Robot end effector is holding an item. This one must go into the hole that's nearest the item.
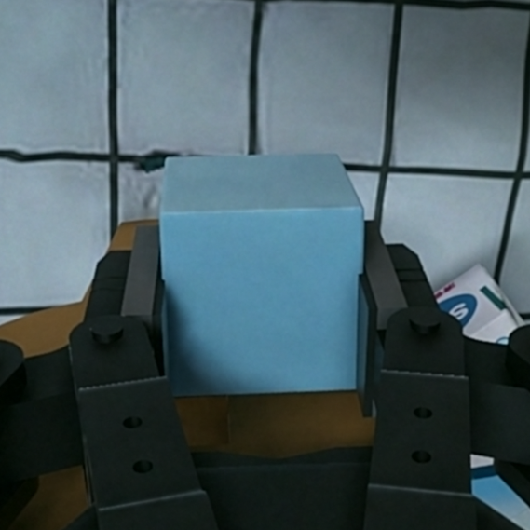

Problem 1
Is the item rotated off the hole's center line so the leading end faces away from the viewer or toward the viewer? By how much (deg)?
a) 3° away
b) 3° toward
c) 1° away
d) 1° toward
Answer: b
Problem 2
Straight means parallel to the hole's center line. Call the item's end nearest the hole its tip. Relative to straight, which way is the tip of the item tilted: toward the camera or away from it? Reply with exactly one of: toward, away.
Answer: toward
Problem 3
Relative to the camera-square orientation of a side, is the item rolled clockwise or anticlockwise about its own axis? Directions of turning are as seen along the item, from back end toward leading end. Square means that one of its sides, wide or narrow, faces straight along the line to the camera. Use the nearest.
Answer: Anticlockwise
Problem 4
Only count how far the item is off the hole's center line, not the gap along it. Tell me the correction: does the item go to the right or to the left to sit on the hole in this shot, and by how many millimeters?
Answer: To the left, 24.6 millimeters
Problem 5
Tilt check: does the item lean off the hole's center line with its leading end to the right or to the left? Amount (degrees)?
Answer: 1° left
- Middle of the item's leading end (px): (259, 350)
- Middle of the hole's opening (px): (137, 396)
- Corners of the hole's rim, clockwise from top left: (57, 356), (224, 347), (230, 443), (32, 455)
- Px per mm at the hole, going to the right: 5.0
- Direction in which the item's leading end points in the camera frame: [0.00, 0.94, 0.34]
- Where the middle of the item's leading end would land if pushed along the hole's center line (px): (260, 393)
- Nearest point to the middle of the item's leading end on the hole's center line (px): (134, 353)
